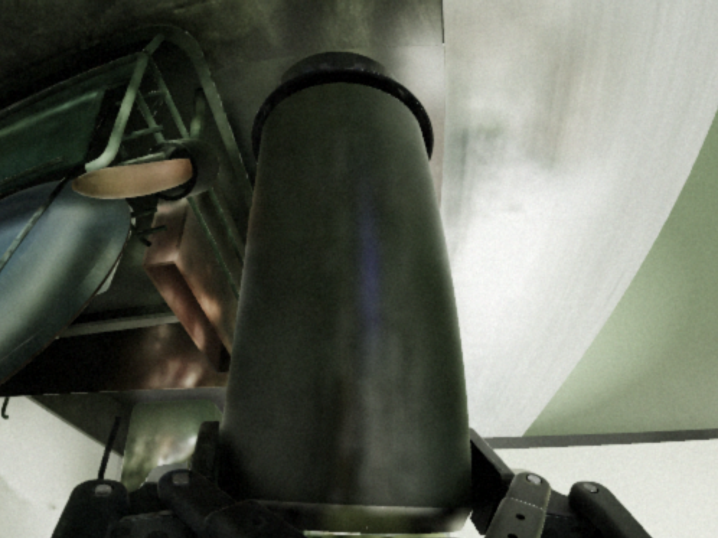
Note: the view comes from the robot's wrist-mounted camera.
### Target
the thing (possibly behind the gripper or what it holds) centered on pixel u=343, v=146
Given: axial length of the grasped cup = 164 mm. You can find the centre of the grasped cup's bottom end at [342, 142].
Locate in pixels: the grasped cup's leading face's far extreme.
[347, 190]
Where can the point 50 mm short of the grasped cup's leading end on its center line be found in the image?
[347, 232]
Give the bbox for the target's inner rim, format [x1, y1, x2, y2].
[255, 72, 428, 207]
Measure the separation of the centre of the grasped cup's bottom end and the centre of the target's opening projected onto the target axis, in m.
0.0094 m
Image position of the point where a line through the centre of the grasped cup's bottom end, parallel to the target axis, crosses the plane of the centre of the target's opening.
[340, 131]
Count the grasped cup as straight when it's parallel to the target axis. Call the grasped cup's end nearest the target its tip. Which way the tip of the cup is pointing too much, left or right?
It points too much to the right.
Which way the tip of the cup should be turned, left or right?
It should be turned to the left.
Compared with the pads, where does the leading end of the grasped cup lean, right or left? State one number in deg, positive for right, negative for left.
2
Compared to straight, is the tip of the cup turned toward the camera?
Yes
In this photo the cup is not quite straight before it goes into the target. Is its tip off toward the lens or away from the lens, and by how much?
Toward the lens, 11°
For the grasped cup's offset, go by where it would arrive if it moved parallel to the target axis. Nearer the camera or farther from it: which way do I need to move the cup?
Farther from it.
